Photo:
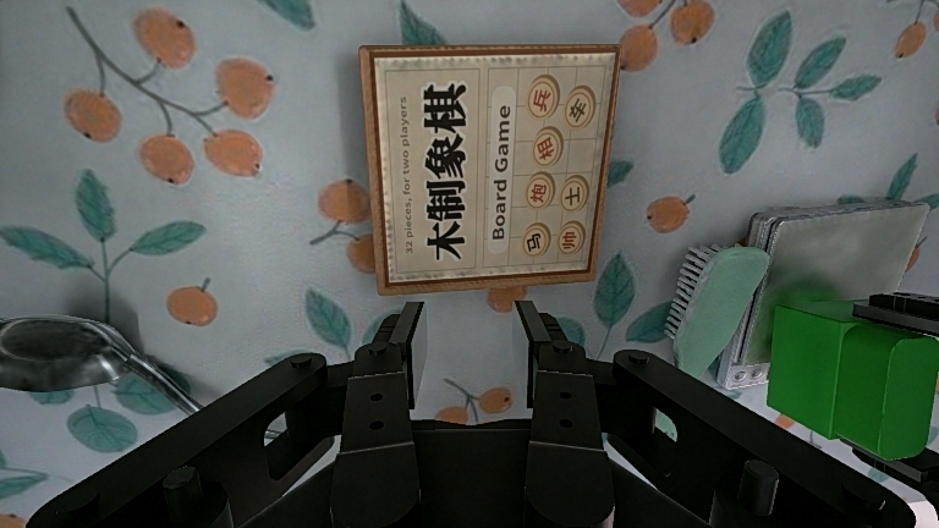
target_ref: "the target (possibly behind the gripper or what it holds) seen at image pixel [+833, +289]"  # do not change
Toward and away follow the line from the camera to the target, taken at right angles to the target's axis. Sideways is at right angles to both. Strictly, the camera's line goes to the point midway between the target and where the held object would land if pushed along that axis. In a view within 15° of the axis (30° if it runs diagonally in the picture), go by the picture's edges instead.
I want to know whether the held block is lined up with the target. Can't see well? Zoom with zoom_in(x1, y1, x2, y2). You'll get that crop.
zoom_in(469, 58, 939, 528)
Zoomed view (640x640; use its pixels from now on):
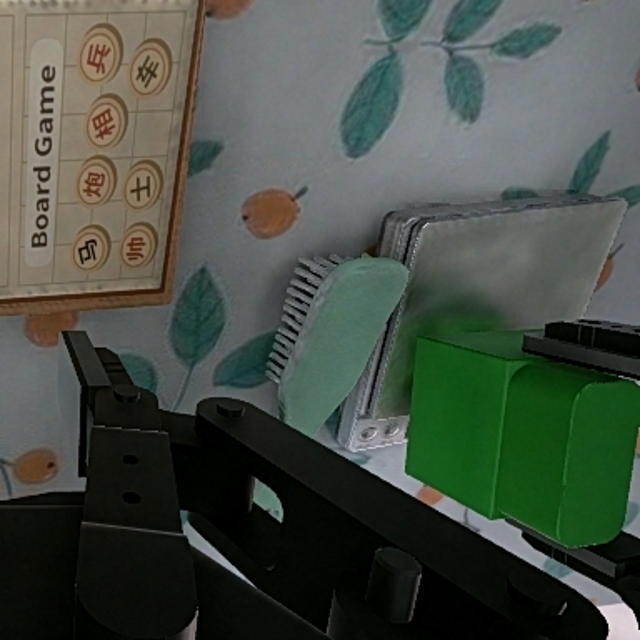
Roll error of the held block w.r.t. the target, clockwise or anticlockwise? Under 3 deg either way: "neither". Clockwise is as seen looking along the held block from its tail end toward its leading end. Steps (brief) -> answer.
Across its leading end, its midline runs from (465, 467) to (480, 331)
Matched to the target, that would run from (470, 466) to (475, 332)
So it's rolled about 5° clockwise
Final answer: clockwise
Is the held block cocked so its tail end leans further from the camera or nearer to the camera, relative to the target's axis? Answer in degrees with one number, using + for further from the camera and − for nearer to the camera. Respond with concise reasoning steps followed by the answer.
If it were straight, the held block would be seen about 58° from end-on
It's seen about 51° from end-on
Its tail end leans 58 - 51 = 7° nearer to the camera, so its leading end points further from the camera
Final answer: -7
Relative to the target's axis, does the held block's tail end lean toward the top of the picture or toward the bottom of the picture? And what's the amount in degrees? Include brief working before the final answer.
Leading end at (473, 400)
50 mm back along its center line: (608, 449)
If it were straight, that would be at (600, 479)
The difference has a component of 31.8 px toward the top of the picture
At about 2.97 px/mm, that's 31.8 / 2.97 = 10.7 mm
Its tail end leans asin(10.7 / 50) = 12° that way, so its leading end points toward the bottom of the picture
Final answer: 12 deg up
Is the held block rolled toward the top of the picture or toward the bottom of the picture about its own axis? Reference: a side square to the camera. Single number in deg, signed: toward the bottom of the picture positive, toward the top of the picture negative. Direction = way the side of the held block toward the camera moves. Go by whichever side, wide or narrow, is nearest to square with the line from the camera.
+21
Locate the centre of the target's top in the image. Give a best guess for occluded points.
(495, 315)
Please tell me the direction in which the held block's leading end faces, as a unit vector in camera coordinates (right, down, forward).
[-0.16, -0.14, 0.98]
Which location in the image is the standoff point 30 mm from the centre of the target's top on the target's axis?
(567, 347)
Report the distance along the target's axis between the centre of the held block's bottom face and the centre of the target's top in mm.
14.5 mm
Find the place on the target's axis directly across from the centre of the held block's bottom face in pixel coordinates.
(528, 330)
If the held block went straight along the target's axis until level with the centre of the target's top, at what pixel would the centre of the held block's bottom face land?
(444, 382)
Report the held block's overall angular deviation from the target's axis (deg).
14
